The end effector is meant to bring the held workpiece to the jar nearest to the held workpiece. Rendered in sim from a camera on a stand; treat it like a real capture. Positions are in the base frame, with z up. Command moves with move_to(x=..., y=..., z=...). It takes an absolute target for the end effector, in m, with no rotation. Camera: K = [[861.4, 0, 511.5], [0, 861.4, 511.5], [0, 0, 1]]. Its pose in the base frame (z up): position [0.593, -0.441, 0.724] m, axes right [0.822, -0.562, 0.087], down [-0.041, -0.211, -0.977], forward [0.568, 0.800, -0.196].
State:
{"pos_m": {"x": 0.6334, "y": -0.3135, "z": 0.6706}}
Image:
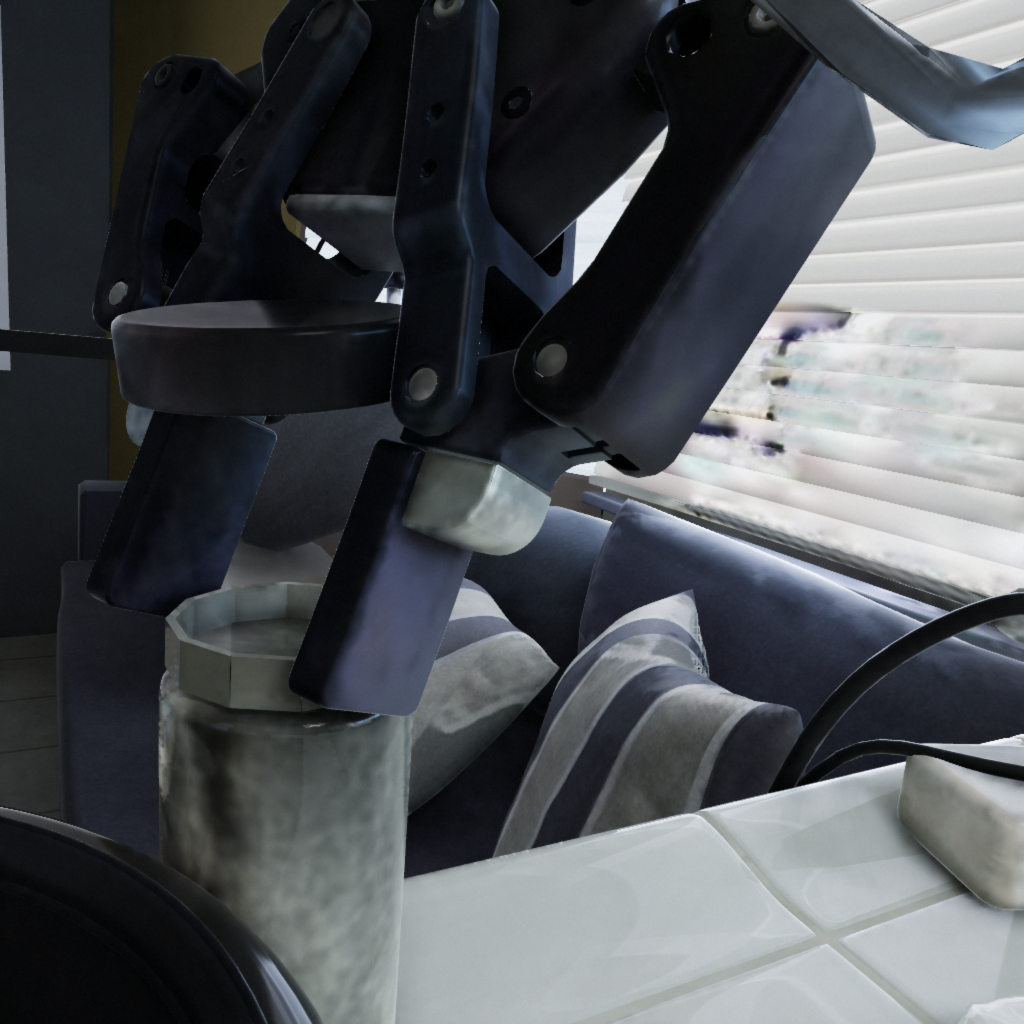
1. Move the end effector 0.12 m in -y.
move_to(x=0.6334, y=-0.4335, z=0.6706)

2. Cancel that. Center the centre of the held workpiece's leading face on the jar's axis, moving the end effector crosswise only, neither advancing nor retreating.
move_to(x=0.6367, y=-0.3139, z=0.6706)
